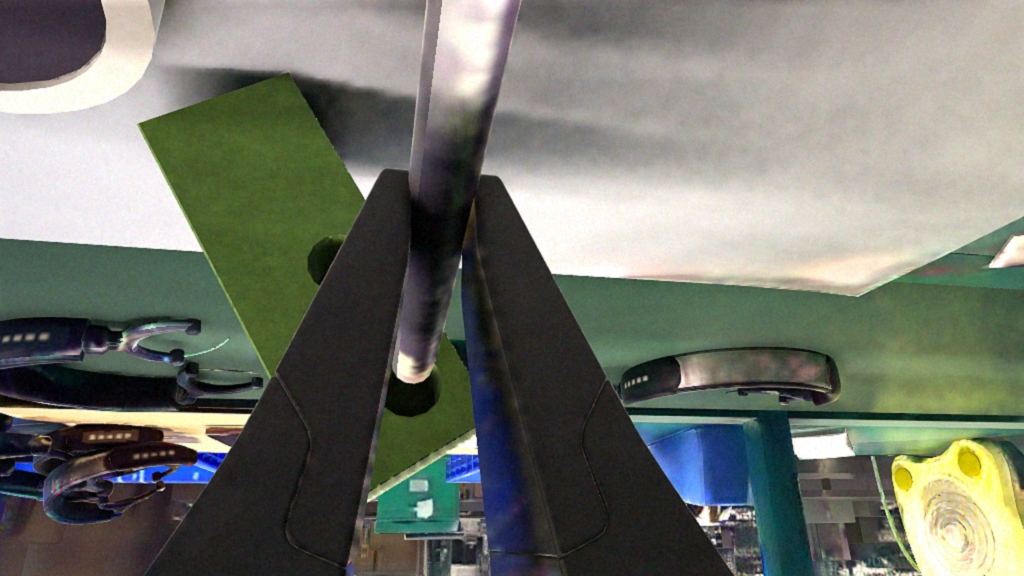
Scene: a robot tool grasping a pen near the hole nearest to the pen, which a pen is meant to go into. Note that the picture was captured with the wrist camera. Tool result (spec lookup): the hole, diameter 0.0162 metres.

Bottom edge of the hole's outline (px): [407, 417]
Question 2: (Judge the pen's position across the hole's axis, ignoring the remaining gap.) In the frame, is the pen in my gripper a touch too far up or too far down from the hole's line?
up
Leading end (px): [412, 365]
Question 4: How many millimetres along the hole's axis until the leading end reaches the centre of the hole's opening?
Can't tell exactly from nearly end-on: probably 2 to 19 mm. A look from the side would help.
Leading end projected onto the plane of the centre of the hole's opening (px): [410, 373]
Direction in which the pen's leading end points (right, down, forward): [-0.19, 0.45, 0.87]
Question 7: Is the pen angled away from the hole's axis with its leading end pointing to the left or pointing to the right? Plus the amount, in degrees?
0°
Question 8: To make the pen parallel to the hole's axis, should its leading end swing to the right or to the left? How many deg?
0°
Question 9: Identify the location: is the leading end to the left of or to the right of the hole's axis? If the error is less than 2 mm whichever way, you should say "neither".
neither
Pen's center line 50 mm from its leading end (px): [429, 262]
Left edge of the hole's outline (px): [376, 382]
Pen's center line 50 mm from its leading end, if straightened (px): [427, 290]
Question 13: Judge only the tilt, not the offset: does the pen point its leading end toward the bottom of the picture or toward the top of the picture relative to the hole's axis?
Down
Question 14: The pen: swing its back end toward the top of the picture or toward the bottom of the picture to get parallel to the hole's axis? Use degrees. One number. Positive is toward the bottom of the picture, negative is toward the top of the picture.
+6
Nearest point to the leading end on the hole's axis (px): [411, 376]
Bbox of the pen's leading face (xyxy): [391, 347, 432, 384]
